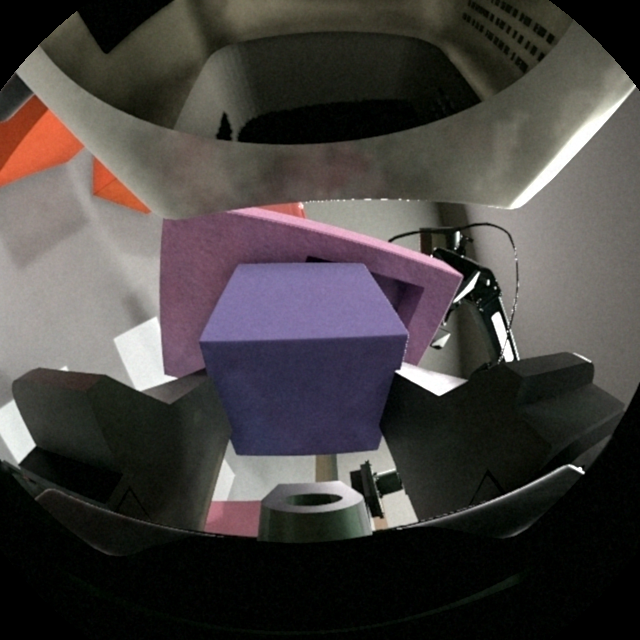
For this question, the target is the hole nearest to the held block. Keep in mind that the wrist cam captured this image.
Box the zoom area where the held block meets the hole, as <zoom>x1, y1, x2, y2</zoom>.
<zoom>120, 100, 470, 450</zoom>
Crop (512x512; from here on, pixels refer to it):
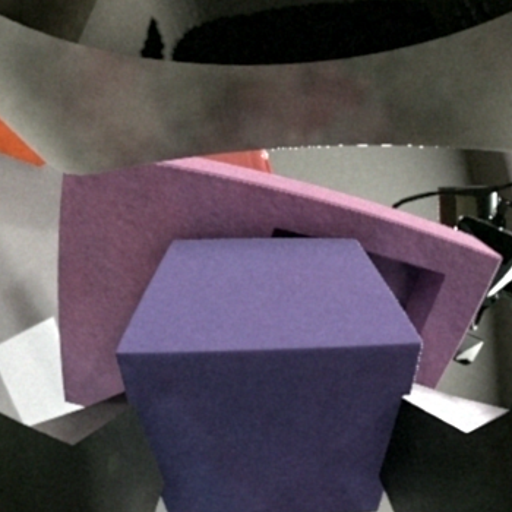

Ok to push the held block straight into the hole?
No. Roll the held block 14° clockwise, as seen from its tail end. Move the held block 23.9 mm right and 11.0 mm farther from the camera. Then push it straight in.

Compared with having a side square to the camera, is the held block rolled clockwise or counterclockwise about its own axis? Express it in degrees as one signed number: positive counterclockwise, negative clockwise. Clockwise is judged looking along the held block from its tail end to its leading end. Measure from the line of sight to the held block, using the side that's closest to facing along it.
-1

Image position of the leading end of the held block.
[267, 320]

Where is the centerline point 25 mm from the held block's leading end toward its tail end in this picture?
[269, 363]

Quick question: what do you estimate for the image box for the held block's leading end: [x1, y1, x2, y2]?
[172, 238, 360, 388]

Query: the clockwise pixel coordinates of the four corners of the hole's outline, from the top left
[273, 226], [449, 274], [383, 410], [233, 385]

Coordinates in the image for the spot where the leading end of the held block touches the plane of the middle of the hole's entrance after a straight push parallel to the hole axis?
[267, 319]

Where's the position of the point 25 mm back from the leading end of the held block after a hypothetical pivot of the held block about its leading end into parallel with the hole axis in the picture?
[268, 362]

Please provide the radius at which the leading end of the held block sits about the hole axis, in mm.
26.3
